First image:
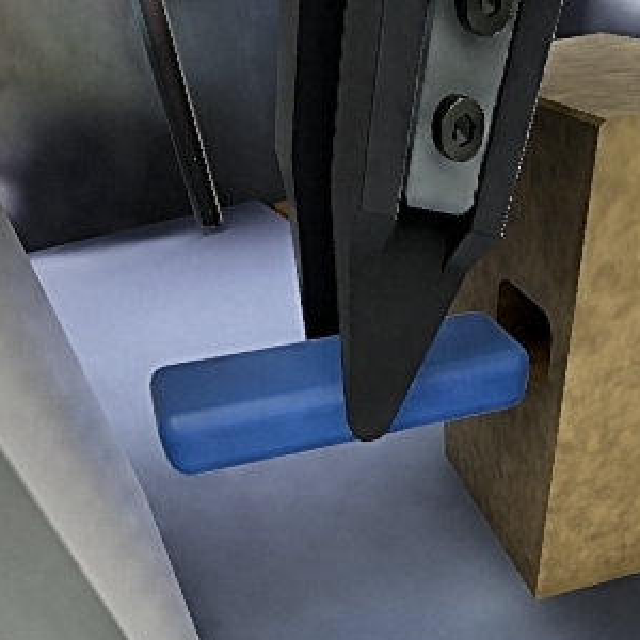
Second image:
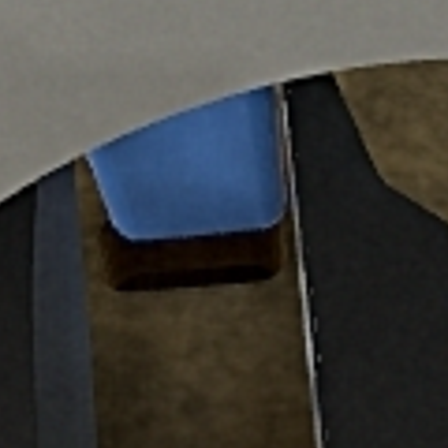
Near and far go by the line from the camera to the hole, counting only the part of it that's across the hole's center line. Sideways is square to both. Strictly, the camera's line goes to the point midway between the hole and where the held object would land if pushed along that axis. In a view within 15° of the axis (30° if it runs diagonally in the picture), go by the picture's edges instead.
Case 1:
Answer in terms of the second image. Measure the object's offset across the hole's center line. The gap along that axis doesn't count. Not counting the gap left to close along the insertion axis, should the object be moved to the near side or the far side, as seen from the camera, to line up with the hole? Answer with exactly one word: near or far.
near

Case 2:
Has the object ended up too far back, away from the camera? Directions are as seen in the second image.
Yes

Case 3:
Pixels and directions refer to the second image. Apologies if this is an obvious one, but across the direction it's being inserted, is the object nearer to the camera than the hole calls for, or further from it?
further

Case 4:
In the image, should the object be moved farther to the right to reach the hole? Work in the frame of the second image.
No

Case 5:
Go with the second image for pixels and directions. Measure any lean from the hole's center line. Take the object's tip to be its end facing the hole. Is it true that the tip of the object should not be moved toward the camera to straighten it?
No

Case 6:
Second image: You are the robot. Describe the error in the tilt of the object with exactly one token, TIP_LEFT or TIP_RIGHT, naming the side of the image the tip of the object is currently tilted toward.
TIP_RIGHT

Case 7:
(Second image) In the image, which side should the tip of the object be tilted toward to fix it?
Left

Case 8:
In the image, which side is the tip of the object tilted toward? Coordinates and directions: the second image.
Right
